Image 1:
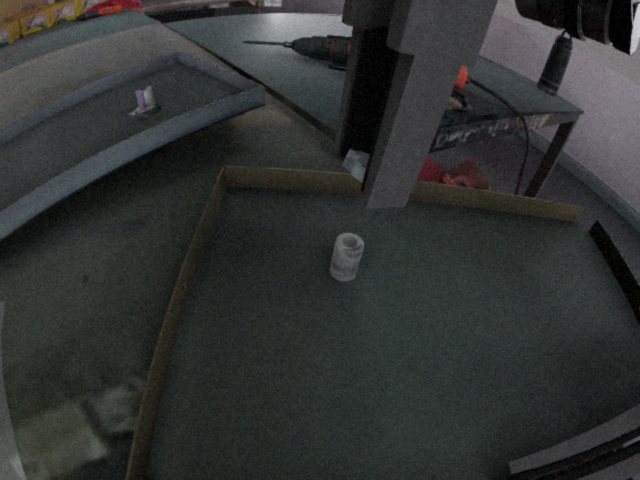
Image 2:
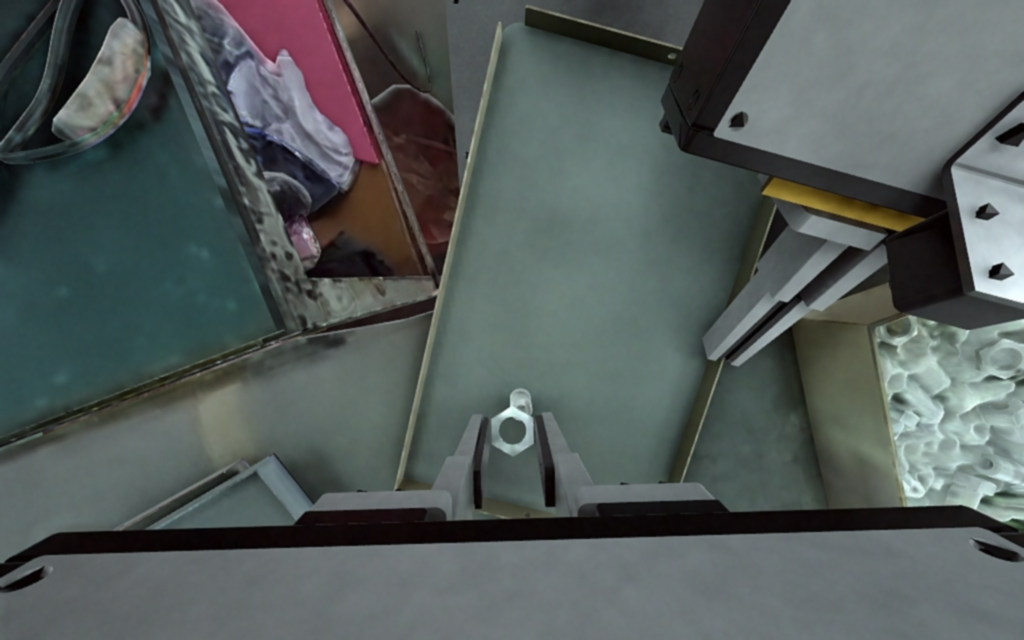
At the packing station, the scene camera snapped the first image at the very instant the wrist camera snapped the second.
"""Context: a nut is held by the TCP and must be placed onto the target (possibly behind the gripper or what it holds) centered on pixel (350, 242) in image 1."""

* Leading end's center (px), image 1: (366,173)
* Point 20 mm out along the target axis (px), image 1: (360,200)
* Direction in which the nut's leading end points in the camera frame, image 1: [-0.41, 0.70, 0.59]
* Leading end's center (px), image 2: (512,430)
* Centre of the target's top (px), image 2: (521,410)
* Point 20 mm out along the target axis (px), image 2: (522,427)
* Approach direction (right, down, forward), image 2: [0.00, -0.13, 0.99]
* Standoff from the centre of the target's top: 28.0 mm
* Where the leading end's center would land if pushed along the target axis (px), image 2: (512,406)
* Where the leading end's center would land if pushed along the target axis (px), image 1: (352,233)
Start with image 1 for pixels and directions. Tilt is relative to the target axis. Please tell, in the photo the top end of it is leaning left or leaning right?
right
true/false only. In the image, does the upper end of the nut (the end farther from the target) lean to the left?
false
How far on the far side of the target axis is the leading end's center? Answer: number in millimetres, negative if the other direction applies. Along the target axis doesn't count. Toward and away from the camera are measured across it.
+4.9
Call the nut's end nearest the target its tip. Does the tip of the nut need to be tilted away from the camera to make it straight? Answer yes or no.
yes
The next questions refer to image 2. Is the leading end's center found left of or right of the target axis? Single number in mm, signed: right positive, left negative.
-4.2
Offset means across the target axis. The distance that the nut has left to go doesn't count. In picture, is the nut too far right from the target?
No
